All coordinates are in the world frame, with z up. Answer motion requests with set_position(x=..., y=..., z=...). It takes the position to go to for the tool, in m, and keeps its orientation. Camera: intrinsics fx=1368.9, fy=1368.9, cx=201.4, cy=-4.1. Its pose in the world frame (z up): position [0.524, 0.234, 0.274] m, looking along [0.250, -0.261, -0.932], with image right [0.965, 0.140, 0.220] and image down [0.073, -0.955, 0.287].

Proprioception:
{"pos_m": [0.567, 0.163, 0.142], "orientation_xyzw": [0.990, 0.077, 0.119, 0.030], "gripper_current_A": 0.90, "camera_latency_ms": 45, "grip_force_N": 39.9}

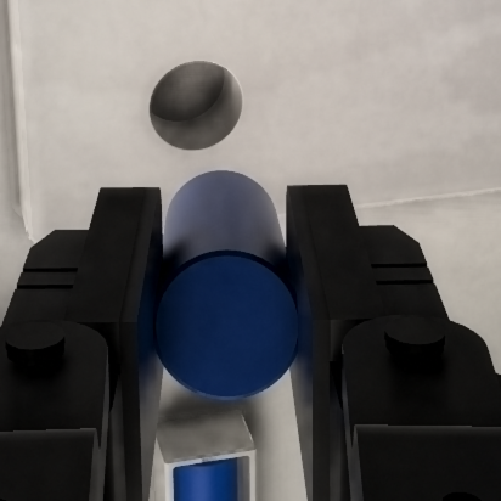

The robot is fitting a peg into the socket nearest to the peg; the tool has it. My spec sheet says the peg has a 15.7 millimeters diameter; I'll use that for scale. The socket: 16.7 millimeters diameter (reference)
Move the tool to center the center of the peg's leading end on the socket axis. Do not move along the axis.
set_position(x=0.576, y=0.160, z=0.142)

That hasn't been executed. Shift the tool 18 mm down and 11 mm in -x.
set_position(x=0.556, y=0.163, z=0.124)
